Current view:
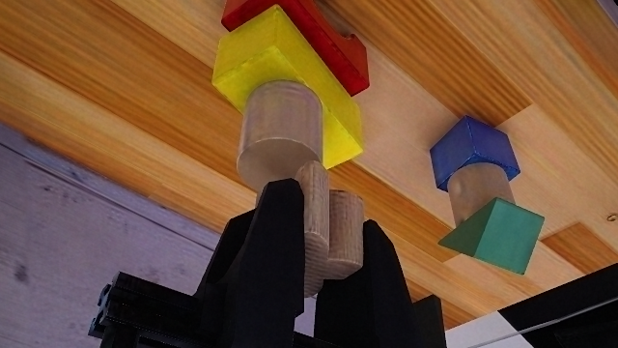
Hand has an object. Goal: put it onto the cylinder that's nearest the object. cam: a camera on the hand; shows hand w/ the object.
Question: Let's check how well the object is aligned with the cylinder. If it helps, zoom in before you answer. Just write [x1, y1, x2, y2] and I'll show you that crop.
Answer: [210, 40, 450, 280]
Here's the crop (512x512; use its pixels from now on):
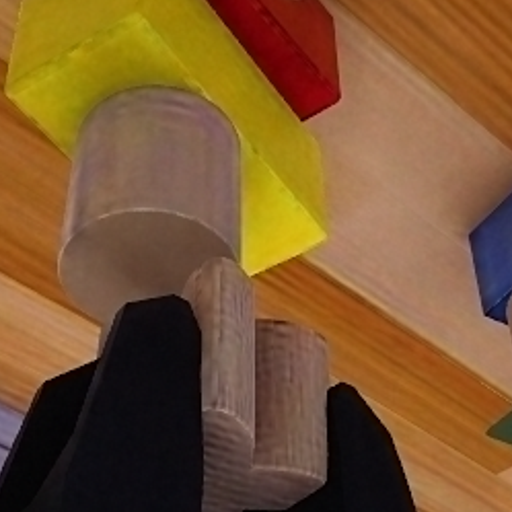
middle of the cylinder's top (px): (149, 276)
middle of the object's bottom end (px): (213, 337)
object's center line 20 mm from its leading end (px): (209, 456)
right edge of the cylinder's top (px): (242, 280)
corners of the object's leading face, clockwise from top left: (87, 332), (221, 250), (339, 343), (206, 411)
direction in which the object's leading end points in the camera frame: [0.03, -0.74, 0.67]

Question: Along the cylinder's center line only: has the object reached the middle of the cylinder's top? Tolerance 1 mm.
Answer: no
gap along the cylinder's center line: 16 mm
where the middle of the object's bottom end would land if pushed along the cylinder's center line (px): (215, 258)

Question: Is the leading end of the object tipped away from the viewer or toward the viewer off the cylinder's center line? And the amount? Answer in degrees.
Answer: toward, 0.7 degrees

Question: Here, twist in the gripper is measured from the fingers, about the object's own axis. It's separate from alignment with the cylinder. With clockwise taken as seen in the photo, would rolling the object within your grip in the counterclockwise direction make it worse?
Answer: No

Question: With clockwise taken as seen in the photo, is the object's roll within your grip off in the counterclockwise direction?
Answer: No

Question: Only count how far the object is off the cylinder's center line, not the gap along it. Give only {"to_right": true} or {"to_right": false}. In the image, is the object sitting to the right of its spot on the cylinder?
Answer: {"to_right": true}

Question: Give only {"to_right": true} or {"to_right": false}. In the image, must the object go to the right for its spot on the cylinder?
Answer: {"to_right": false}

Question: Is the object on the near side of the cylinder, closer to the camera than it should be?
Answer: Yes

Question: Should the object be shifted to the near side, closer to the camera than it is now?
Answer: No
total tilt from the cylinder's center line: 0.9 degrees
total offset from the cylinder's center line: 11 mm
